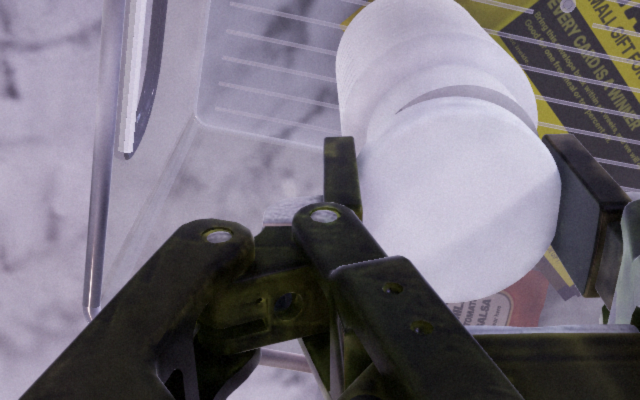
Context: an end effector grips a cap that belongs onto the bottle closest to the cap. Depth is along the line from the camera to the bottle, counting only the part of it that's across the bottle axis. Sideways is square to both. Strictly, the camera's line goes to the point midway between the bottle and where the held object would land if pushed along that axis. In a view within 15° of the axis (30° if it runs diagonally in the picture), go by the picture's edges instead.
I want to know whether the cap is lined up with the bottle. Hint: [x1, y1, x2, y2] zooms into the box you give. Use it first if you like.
[250, 0, 640, 390]
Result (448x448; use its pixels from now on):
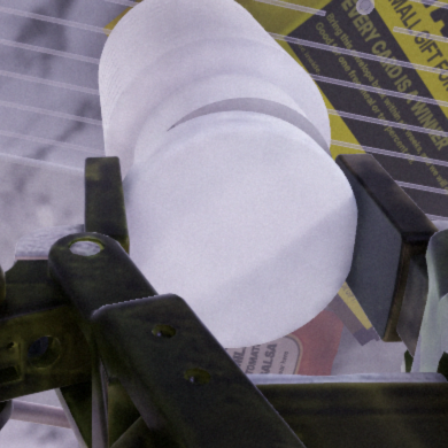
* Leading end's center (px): (227, 222)
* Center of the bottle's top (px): (236, 191)
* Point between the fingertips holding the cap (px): (221, 195)
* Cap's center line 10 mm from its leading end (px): (236, 242)
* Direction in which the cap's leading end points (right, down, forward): [-0.01, -0.39, 0.92]
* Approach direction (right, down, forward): [-0.01, -0.45, 0.90]
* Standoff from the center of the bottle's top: 6.4 mm
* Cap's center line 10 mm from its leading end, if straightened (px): (236, 244)
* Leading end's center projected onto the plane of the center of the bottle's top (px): (221, 208)
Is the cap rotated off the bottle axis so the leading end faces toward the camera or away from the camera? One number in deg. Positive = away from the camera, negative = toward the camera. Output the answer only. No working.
+3
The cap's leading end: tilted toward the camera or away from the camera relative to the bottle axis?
Away
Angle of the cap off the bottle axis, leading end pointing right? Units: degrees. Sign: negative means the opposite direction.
-1
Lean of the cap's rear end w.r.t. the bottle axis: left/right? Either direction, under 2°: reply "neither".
neither
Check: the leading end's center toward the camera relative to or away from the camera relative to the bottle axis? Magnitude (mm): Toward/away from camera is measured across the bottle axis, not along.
2.3 mm away
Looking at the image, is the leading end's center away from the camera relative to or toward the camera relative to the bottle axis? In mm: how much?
2.3 mm away
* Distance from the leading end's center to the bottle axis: 4.8 mm
